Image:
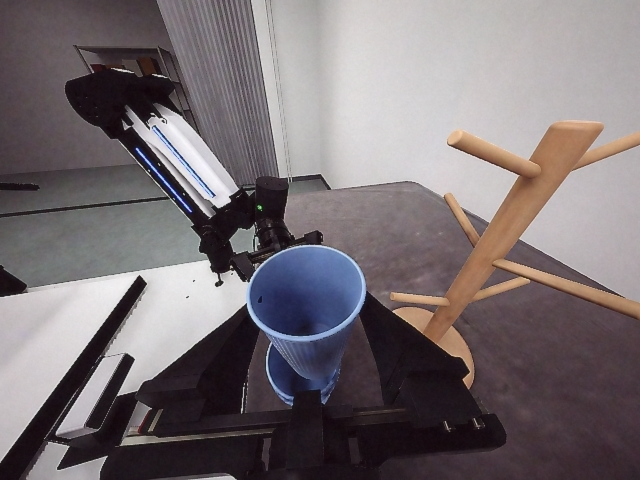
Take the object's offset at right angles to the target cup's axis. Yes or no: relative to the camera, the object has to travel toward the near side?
No

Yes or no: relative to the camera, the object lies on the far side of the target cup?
No

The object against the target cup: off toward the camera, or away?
toward the camera

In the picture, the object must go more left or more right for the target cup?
More left

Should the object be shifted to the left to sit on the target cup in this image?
Yes
